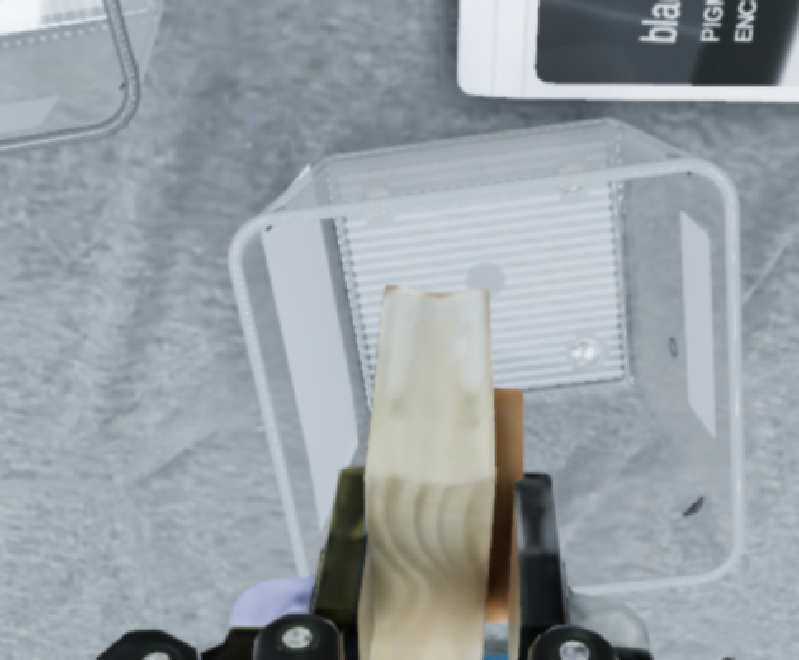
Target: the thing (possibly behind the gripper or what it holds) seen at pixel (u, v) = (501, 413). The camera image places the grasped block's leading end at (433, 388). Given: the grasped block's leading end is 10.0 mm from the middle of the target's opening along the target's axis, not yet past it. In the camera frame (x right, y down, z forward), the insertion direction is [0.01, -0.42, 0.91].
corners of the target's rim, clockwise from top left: (232, 230), (725, 165), (735, 572), (318, 616)
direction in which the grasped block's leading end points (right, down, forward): [0.04, -0.60, 0.80]
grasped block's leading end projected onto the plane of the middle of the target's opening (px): (433, 365)
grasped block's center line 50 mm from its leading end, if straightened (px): (434, 537)
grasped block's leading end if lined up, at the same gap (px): (504, 438)
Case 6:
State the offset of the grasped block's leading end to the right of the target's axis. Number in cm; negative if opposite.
-1.4
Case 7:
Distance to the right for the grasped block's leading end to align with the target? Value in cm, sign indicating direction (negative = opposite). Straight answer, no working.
+1.4
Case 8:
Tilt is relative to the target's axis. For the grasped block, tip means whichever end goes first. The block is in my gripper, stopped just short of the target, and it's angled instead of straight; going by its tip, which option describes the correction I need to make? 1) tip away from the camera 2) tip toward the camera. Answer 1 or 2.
1
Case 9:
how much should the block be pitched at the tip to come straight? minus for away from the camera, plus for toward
-12°
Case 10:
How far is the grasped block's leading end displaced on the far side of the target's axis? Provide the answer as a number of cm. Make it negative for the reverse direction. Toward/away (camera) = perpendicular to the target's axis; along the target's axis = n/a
-1.2
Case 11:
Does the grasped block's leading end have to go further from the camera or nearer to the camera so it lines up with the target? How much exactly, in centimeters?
further, 1.2 cm
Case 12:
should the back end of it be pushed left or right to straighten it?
right
